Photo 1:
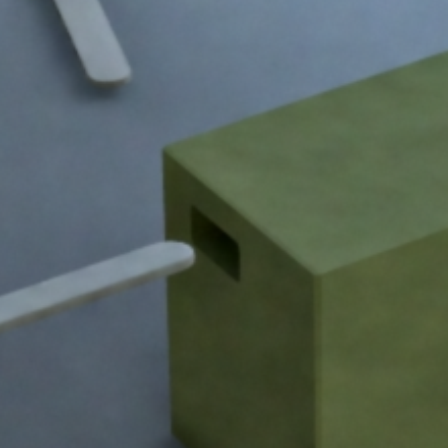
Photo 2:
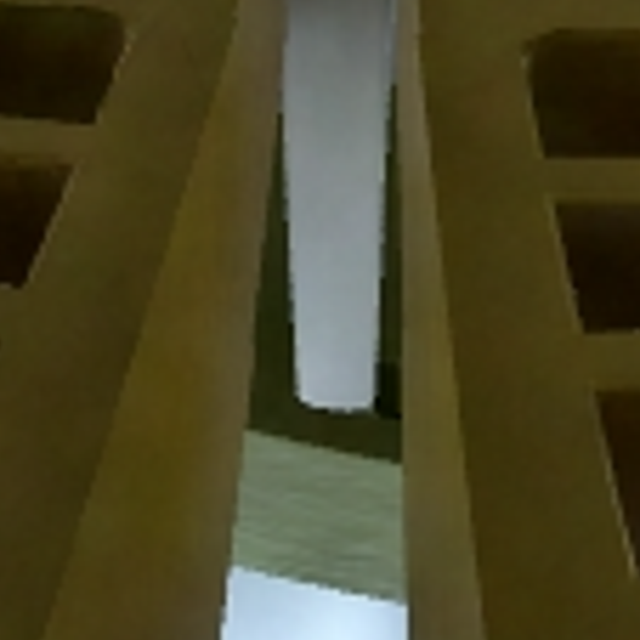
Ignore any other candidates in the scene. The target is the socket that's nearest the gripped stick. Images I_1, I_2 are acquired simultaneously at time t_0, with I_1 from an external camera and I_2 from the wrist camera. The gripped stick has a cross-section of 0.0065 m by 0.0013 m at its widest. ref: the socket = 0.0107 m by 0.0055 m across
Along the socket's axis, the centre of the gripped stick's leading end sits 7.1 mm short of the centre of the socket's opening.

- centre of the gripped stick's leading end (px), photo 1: [189, 249]
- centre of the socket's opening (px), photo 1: [215, 243]
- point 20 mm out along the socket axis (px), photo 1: [65, 296]
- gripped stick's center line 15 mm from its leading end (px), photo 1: [73, 289]
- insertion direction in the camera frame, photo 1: [0.87, -0.29, 0.41]
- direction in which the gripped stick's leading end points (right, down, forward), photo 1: [0.87, -0.28, 0.41]
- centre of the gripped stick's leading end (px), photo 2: [336, 404]
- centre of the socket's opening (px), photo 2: [415, 396]
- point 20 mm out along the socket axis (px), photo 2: [422, 316]
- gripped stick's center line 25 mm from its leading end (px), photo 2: [335, 297]
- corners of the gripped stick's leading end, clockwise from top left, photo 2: [304, 395], [369, 399], [368, 413], [303, 408]
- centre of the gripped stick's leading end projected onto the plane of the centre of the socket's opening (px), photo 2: [336, 429]
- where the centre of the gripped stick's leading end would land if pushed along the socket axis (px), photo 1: [242, 231]
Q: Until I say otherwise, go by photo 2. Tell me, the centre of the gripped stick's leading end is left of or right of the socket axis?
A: left
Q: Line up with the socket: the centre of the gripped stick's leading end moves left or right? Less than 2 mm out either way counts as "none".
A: right
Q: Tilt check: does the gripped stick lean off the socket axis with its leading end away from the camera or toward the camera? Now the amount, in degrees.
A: 0.3° away
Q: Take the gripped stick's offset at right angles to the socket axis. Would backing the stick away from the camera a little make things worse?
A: No
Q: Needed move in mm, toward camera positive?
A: -3.6 mm
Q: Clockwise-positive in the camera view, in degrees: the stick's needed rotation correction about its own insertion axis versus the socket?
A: 9.3°
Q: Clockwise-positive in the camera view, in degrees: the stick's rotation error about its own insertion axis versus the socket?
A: -9.3°
